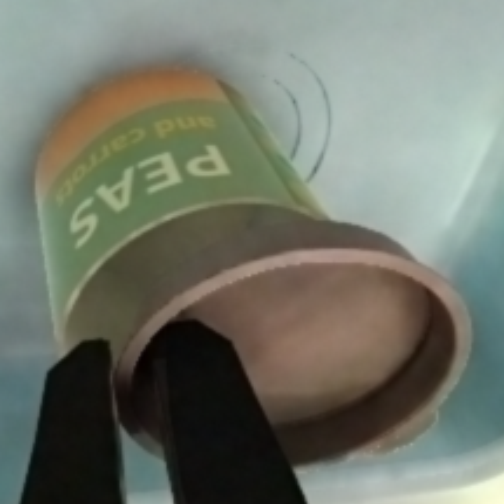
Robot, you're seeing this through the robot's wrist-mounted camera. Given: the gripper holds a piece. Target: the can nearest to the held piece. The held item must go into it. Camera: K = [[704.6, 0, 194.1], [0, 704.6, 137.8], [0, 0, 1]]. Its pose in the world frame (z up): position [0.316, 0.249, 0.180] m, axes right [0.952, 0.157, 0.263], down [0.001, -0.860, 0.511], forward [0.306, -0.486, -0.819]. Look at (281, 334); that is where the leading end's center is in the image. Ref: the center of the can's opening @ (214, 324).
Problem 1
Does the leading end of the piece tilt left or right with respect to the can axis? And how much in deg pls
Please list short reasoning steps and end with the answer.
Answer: Leading end at (281, 334)
10 mm back along its center line: (294, 377)
If it were straight, that would be at (301, 374)
The difference has a component of 8.0 px left
At about 5.45 px/mm, that's 8.0 / 5.45 = 1.5 mm
Its back end leans asin(1.5 / 10) = 9° that way, so its leading end points right
So: Right, 9°
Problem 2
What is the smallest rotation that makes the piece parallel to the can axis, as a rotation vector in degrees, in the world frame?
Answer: [-5, 7, 0]
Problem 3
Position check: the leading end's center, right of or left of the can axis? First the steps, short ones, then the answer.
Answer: Leading end at (281, 334), can at (214, 324)
Gap along the axis ≈ 7.8 mm
Pushed straight in, it lands at (267, 305)
Its miss has a component of 56.4 px right
Scale that way ≈ 4.92 px/mm
Offset = 56.4 / 4.92 = 11.5 mm
So: Right
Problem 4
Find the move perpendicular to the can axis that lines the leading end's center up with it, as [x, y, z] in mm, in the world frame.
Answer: [-10.8, -4.2, 0.0]
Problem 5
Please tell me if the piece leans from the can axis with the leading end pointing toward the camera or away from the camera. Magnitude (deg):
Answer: Toward, 1°
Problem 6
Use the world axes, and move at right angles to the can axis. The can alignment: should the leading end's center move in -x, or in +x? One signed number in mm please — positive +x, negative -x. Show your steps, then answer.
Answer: Move right ≈ -11.5 mm, along [0.88, 0.47, 0.00]
Move away from the camera ≈ -1.4 mm, along [0.47, -0.88, 0.00]
x: -11.5 × 0.88 + -1.4 × 0.47 = -10.8 mm
So: -10.8
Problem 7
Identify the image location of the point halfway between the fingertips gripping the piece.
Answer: (134, 375)
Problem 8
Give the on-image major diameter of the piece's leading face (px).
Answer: 307 px
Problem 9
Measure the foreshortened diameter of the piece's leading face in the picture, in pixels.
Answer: 194 px
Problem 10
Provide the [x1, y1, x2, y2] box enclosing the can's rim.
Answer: [63, 201, 352, 425]
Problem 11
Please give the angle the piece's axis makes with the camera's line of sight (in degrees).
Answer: 53°
